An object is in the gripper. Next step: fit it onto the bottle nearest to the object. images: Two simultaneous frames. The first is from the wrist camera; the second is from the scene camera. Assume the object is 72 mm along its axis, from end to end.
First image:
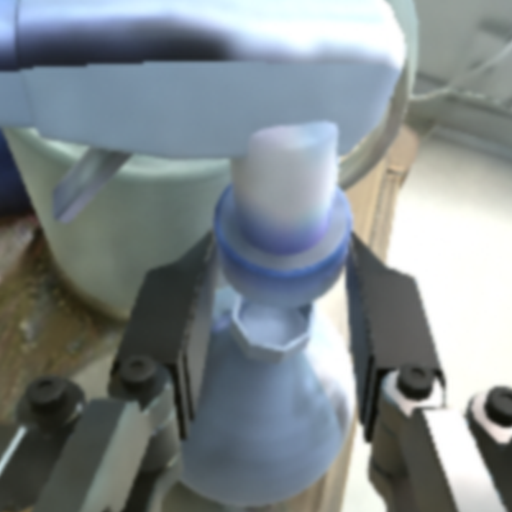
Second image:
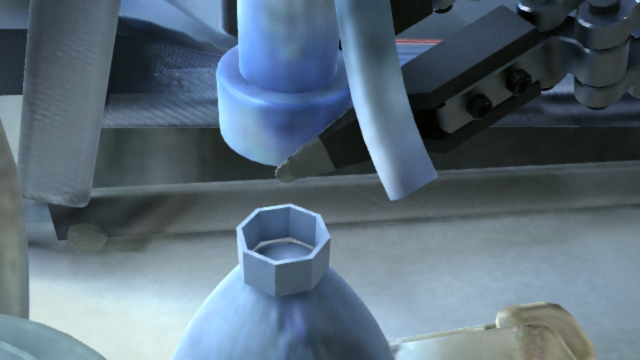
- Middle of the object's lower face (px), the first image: (282, 251)
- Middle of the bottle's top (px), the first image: (275, 310)
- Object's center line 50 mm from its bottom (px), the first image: (285, 104)
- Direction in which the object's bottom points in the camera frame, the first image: [-0.01, 0.52, 0.86]
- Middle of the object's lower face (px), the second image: (286, 124)
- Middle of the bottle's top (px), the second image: (283, 232)
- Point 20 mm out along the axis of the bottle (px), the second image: (283, 174)
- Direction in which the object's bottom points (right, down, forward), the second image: [-0.06, 0.75, 0.66]
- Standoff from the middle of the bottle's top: 36.6 mm
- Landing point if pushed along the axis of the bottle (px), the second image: (286, 238)
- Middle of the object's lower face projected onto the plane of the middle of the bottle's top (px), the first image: (266, 309)
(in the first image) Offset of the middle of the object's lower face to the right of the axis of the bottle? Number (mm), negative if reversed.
-2.7
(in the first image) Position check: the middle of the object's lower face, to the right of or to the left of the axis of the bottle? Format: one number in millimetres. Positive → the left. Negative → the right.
2.7
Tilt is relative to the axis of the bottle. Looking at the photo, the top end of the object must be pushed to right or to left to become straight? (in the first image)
right
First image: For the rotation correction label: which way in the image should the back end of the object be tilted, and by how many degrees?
Right, 7°
